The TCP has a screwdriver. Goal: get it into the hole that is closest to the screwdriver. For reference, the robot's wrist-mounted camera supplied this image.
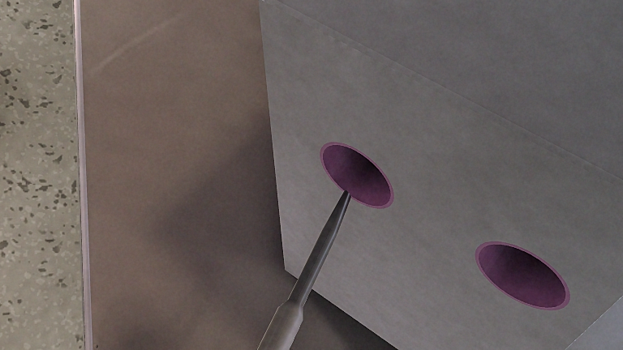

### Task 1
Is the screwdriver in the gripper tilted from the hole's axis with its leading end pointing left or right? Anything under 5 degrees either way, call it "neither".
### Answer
Left
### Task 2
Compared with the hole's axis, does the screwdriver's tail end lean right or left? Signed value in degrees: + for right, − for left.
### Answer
13
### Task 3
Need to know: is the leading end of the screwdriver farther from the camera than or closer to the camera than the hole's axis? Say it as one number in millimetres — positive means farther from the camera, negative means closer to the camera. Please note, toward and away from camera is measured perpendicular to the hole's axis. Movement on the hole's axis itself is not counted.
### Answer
1.5
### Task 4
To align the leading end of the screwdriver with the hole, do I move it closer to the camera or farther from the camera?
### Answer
Closer
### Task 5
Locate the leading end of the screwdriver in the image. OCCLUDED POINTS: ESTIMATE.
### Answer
[348, 193]
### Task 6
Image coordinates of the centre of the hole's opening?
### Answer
[355, 176]
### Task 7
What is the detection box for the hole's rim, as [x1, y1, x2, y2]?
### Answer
[322, 145, 390, 206]
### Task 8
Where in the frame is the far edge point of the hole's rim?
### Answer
[343, 190]
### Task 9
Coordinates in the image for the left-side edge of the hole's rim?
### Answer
[324, 149]
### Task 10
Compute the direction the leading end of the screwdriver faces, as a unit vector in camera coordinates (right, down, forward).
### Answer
[0.41, -0.78, 0.47]
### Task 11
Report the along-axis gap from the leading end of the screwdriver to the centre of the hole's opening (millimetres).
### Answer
2.1 mm
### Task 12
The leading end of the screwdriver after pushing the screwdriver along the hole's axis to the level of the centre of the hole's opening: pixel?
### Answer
[356, 183]
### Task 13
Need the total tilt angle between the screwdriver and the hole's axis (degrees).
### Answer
13 degrees
